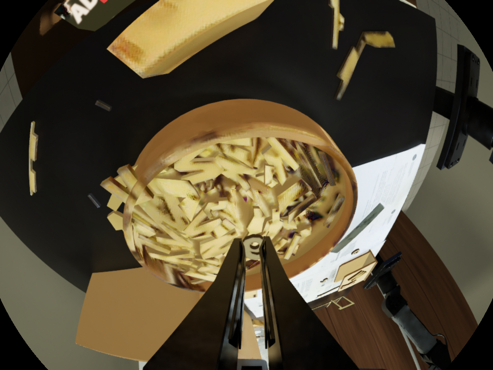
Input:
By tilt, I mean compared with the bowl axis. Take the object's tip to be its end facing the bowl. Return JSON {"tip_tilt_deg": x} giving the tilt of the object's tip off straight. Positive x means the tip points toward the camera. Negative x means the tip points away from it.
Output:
{"tip_tilt_deg": -17}

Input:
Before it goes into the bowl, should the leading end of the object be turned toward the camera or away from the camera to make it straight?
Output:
toward

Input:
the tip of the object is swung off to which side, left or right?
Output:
right

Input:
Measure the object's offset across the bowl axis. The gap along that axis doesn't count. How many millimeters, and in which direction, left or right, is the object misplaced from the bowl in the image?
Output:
2.4 mm, right

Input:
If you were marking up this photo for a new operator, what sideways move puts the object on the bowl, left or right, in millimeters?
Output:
Left, 2.4 mm

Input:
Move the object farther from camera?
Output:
Yes

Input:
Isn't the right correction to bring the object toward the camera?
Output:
No

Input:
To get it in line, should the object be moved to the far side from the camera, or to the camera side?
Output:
To the far side from the camera, 11.7 mm.
